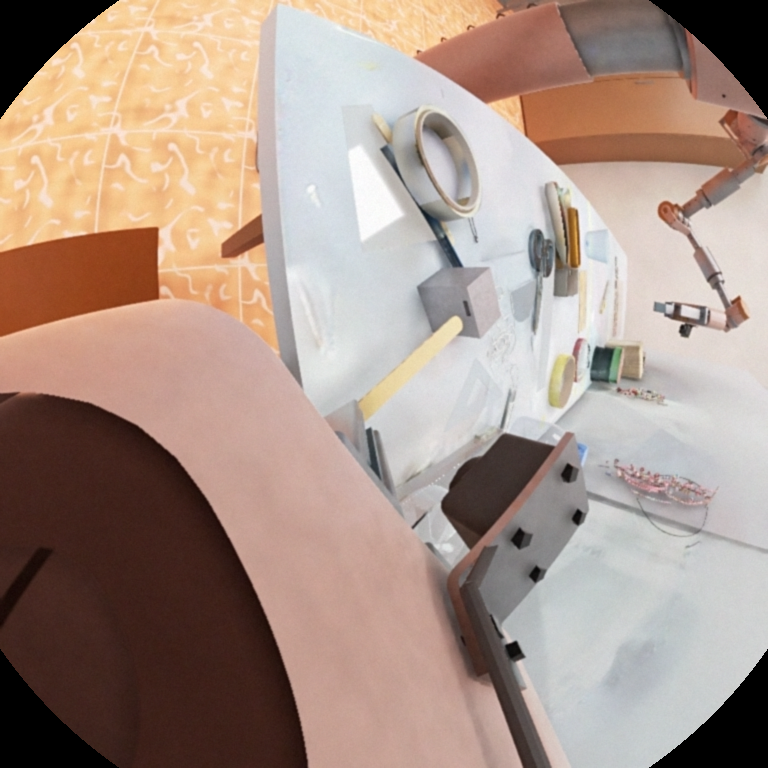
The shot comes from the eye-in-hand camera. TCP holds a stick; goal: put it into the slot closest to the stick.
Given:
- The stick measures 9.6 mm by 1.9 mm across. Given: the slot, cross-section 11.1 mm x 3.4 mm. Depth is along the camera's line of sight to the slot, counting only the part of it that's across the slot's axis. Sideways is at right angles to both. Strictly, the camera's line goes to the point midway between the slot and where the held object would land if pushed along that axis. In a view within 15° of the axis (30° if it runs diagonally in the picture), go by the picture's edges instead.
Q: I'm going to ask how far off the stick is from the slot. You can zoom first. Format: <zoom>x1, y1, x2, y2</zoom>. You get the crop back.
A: <zoom>400, 260, 500, 360</zoom>
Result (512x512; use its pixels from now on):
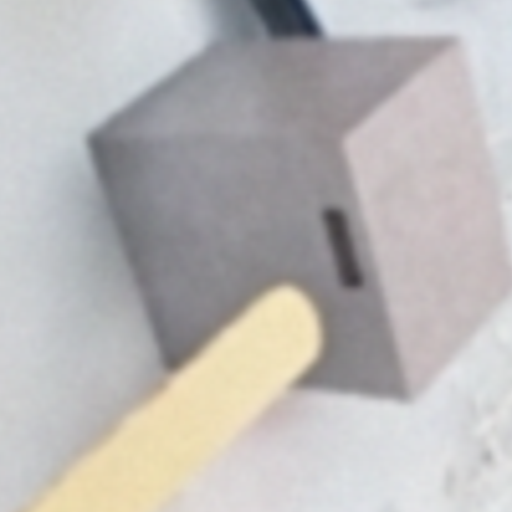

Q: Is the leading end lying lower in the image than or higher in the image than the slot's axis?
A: Lower

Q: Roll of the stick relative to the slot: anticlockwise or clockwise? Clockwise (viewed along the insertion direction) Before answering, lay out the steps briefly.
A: Across its leading end, its midline runs from (292, 283) to (320, 338)
Matched to the slot, that would run from (298, 283) to (314, 338)
So it's rolled about 14° anticlockwise
Answer: Anticlockwise

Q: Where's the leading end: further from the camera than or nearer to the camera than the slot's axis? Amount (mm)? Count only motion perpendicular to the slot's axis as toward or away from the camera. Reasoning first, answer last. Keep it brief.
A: Leading end at (306, 311), slot at (342, 248)
Gap along the axis ≈ 9.3 mm
Pushed straight in, it lands at (346, 272)
Its miss has a component of 14.3 px further from the camera
Scale that way ≈ 5.8 px/mm
Offset = 14.3 / 5.8 = 2.5 mm
Answer: 2.5 mm further

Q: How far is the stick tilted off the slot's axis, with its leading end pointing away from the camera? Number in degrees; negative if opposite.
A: -1
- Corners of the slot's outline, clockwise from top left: (319, 207), (343, 208), (365, 289), (342, 287)
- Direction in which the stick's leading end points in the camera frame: [0.67, -0.61, 0.42]
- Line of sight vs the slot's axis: 44°
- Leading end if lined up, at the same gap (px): (302, 286)
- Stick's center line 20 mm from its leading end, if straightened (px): (212, 403)
